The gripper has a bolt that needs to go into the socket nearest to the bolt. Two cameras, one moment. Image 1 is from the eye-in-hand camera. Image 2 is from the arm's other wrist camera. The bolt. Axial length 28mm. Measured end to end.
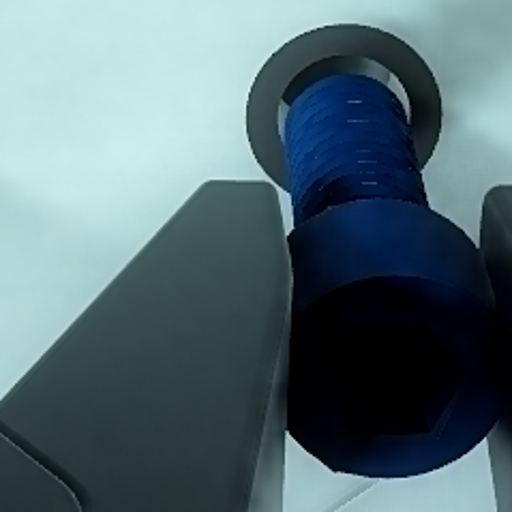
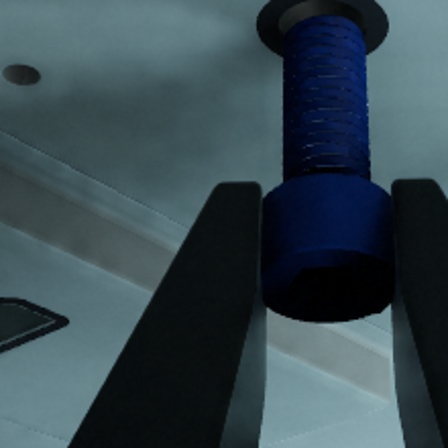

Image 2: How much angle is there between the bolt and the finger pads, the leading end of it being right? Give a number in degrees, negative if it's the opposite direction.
0
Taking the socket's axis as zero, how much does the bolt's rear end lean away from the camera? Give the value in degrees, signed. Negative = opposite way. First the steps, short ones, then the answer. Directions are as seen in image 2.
If it were straight, the bolt would be seen about 53° from end-on
It's seen about 49° from end-on
Its rear end leans 53 - 49 = 4° towards the camera, so its leading end points away from the camera
So: -4
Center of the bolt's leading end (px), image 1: (344, 125)
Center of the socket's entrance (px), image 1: (344, 117)
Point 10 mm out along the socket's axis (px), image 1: (359, 180)
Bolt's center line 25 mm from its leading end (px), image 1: (384, 343)
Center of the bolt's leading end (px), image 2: (324, 42)
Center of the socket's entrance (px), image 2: (322, 27)
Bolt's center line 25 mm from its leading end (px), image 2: (328, 256)
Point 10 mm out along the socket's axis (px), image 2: (323, 110)
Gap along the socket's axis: 1.7 mm
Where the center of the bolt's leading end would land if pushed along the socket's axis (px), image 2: (324, 28)
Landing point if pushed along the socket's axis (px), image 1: (342, 114)
